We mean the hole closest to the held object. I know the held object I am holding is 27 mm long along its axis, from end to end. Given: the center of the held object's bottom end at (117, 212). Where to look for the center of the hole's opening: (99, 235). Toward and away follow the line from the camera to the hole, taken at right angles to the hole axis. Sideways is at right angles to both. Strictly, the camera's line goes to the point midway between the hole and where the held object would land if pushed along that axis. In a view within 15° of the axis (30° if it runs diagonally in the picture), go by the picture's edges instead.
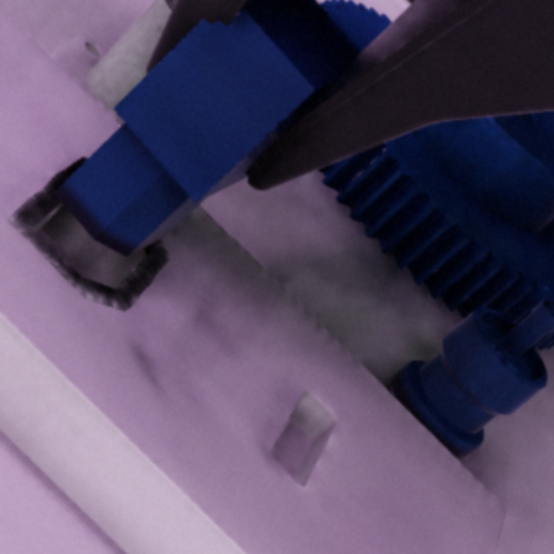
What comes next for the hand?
It's lined up and straight, so guide it straight in.
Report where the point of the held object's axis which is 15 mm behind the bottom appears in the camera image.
(220, 112)
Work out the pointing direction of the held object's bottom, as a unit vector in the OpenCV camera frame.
[-0.67, 0.62, 0.40]
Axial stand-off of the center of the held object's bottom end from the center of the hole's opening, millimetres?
3.0 mm
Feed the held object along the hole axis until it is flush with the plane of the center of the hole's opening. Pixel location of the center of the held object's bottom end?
(98, 231)
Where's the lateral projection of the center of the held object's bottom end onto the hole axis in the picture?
(118, 215)
